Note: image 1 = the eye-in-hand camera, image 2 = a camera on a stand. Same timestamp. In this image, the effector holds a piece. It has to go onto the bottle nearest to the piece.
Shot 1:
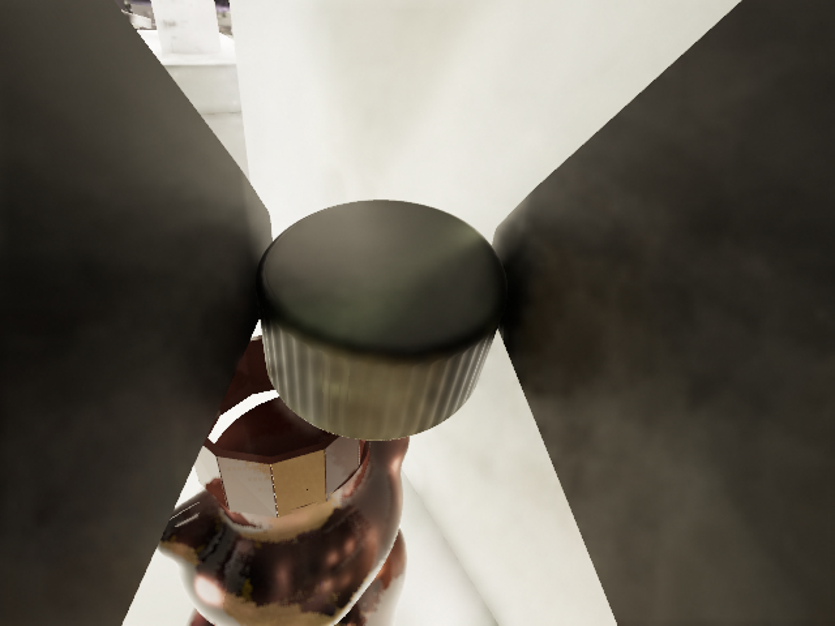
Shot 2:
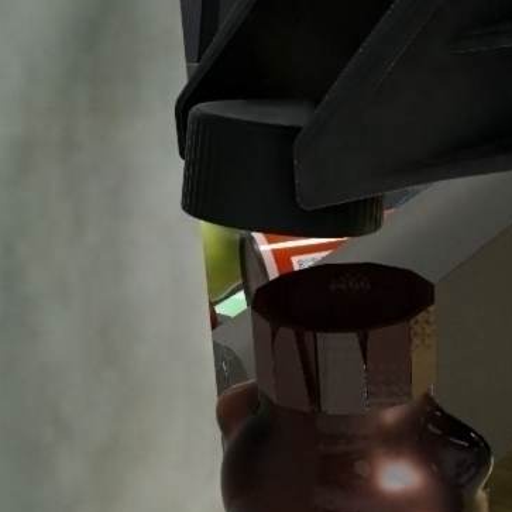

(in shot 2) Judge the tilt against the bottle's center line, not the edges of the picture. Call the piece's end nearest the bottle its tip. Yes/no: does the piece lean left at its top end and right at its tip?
no
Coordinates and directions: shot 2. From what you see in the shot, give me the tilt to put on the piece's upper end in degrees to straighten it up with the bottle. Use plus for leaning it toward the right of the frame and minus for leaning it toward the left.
-9°
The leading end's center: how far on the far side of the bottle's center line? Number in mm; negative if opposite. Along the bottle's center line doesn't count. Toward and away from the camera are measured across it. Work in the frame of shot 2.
14.7
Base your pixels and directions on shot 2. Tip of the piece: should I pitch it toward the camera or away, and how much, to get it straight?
Away, 6°
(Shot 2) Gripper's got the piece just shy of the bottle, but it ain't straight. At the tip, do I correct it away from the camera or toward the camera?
Away
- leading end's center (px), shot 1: [377, 344]
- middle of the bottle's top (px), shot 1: [277, 387]
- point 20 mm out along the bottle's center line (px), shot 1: [268, 300]
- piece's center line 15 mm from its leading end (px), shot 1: [382, 284]
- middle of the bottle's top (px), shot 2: [343, 295]
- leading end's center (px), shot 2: [280, 217]
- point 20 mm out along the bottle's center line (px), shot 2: [337, 191]
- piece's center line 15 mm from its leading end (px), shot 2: [287, 139]
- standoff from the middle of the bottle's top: 10.7 mm
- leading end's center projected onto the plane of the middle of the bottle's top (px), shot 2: [284, 270]
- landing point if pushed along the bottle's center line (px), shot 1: [375, 387]
